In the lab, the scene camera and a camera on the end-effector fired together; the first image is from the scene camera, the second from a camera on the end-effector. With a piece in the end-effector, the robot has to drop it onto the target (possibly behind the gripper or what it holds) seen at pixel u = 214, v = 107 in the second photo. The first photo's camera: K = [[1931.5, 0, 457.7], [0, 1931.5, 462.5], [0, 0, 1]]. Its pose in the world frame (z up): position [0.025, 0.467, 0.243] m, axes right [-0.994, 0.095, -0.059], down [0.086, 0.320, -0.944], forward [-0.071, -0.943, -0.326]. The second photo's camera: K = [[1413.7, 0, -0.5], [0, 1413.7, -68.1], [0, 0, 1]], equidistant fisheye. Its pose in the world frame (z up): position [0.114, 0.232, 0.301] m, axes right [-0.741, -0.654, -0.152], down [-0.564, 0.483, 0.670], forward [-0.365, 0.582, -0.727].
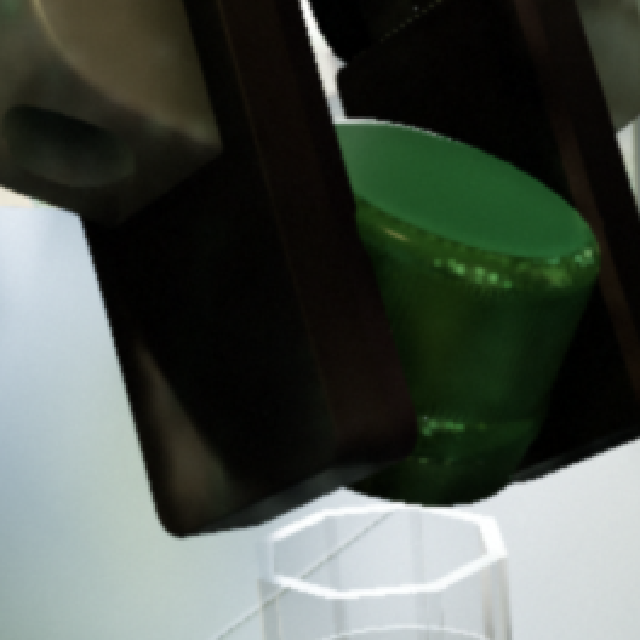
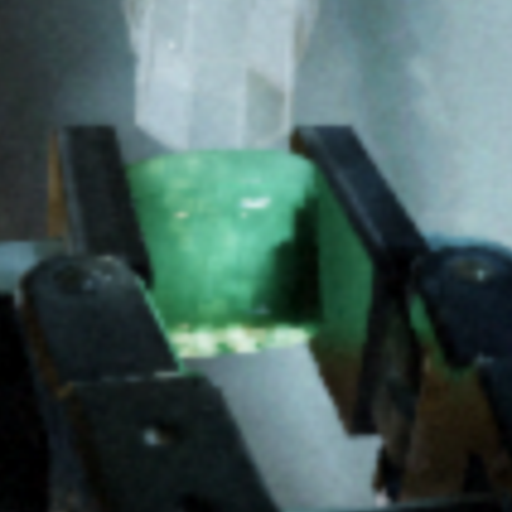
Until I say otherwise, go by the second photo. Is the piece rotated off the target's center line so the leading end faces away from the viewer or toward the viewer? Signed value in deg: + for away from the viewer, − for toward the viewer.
-24
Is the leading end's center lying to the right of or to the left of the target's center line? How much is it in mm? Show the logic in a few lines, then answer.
Leading end at (207, 176), target at (214, 107)
Gap along the axis ≈ 11.0 mm
Pushed straight on, it lands at (212, 105)
Its miss has a component of 2.0 px to the left
Scale that way ≈ 8.15 px/mm
Offset = 2.0 / 8.15 = 0.2 mm
Answer: left, 0.2 mm
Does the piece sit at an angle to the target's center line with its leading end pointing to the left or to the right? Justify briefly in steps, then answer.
Leading end at (207, 176)
10 mm back along its center line: (212, 259)
If it were straight, that would be at (202, 245)
The difference has a component of 11.7 px to the right
At about 8.75 px/mm, that's 11.7 / 8.75 = 1.3 mm
Its tail end leans asin(1.3 / 10) = 7° that way, so its leading end points to the left
Answer: left
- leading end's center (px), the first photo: (362, 416)
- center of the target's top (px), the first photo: (378, 547)
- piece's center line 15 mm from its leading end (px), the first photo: (427, 245)
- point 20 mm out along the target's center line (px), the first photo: (359, 301)
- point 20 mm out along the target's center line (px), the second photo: (204, 240)
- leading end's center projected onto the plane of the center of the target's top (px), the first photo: (373, 548)
